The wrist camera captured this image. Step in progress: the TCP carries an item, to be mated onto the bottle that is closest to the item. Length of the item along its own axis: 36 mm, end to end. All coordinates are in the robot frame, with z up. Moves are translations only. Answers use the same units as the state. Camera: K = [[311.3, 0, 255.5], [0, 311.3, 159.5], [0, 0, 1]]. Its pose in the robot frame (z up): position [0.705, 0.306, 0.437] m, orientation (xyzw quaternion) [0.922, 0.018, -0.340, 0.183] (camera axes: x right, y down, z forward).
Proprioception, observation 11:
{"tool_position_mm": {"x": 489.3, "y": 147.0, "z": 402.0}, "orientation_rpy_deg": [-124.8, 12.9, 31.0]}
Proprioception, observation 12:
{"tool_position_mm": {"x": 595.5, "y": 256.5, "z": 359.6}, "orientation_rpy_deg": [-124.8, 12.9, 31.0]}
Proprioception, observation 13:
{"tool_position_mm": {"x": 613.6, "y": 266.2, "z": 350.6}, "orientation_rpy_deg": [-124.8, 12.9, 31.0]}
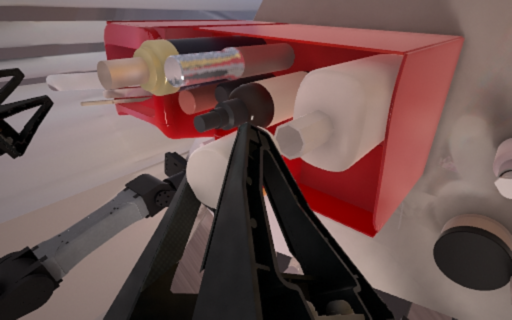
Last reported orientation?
[-124.8, 12.9, 31.0]
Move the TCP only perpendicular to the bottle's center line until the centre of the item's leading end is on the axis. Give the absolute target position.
{"x": 613.3, "y": 263.5, "z": 350.6}
